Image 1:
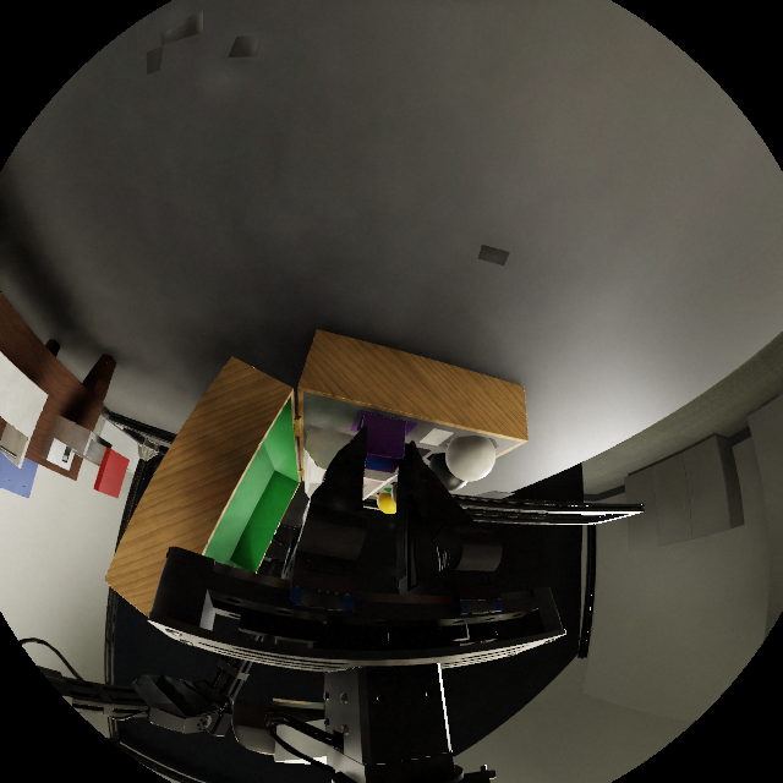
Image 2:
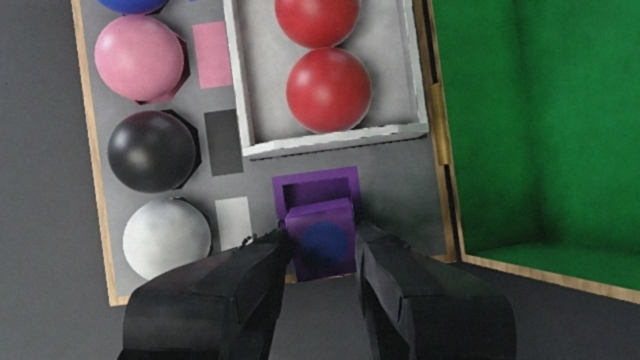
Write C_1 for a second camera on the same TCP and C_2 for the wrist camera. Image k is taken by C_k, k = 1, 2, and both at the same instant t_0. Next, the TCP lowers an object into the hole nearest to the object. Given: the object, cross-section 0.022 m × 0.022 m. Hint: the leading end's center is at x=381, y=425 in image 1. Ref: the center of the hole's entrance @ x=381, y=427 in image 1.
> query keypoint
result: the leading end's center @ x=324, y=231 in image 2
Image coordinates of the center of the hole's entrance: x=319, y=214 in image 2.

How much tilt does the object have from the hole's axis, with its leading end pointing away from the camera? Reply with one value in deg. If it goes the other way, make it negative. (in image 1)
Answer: 5
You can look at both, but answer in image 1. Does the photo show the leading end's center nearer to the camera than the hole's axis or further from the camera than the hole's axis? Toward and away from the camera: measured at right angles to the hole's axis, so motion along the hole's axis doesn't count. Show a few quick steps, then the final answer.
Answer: Leading end at x=381, y=425, hole at x=381, y=427
Gap along the axis ≈ 2.0 mm
Pushed straight in, it lands at x=382, y=422
Its miss has a component of 4.7 px nearer to the camera
Scale that way ≈ 0.71 px/mm
Offset = 4.7 / 0.71 = 6.6 mm
Final answer: nearer
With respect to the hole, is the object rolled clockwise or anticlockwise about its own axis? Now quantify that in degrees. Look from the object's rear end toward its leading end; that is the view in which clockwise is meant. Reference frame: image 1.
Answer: 4° anticlockwise
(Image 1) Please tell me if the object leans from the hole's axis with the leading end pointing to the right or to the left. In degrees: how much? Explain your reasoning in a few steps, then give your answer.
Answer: Leading end at x=381, y=425
20 mm back along its center line: x=377, y=460
If it were straight, that would be at x=376, y=461
The difference has a component of 1.2 px to the right
At about 1.96 px/mm, that's 1.2 / 1.96 = 0.6 mm
Its rear end leans asin(0.6 / 20) = 2° that way, so its leading end points to the left
Final answer: 2° left
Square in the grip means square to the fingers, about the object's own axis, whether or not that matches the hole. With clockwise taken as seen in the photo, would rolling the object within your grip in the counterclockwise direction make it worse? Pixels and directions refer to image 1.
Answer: Yes
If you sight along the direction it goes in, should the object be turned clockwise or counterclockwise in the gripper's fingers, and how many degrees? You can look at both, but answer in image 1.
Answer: Clockwise, 11 degrees
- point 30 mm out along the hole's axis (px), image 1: x=373, y=478
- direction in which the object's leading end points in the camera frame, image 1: [0.09, -0.82, 0.57]
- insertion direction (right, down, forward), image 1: [0.13, -0.86, 0.49]
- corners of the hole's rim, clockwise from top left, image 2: x=281, y=184, x=349, y=176, x=357, y=243, x=289, y=251
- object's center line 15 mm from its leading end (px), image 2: x=324, y=240
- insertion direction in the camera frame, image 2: [0.01, 0.01, 1.00]
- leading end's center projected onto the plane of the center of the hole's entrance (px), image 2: x=324, y=231
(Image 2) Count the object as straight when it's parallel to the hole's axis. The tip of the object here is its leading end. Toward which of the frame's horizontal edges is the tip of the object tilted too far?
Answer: Toward the top edge
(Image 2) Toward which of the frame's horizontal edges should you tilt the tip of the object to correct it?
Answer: Toward the bottom edge
